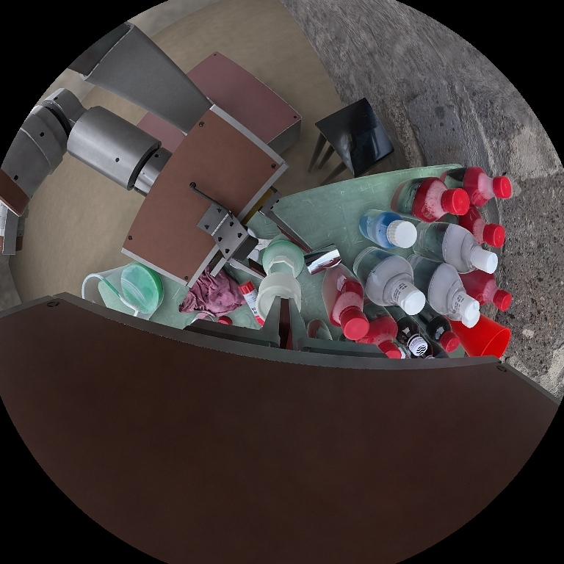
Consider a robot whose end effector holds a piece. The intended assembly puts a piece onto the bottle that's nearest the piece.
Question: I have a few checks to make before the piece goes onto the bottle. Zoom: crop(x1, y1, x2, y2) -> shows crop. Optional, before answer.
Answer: crop(230, 230, 330, 330)
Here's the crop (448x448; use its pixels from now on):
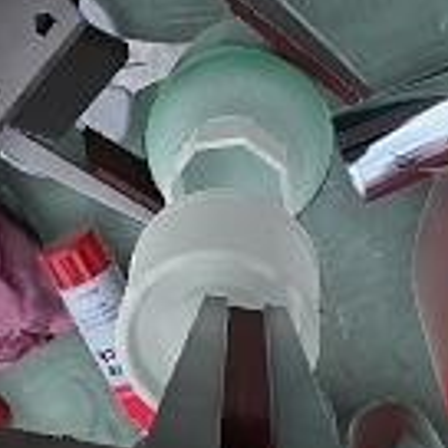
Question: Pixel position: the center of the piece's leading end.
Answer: [225, 274]
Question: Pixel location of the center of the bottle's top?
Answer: [227, 199]
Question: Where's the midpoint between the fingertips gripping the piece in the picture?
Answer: [234, 377]
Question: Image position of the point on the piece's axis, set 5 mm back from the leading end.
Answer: [223, 286]
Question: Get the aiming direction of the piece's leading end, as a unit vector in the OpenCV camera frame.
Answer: [0.04, -0.35, 0.94]
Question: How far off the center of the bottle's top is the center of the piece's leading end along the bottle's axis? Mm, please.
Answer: 28.3 mm
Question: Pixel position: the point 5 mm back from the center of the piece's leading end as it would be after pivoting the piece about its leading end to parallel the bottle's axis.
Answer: [223, 286]
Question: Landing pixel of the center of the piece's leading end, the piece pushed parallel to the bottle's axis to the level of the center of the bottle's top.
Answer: [234, 220]
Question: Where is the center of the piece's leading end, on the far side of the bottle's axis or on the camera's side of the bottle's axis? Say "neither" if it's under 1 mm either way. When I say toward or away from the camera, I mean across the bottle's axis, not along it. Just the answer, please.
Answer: Far side
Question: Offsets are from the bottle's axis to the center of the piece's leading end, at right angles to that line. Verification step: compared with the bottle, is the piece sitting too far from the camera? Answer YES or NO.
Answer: YES
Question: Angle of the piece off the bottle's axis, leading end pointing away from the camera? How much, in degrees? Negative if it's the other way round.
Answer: -1
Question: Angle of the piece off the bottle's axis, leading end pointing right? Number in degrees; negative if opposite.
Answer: -1
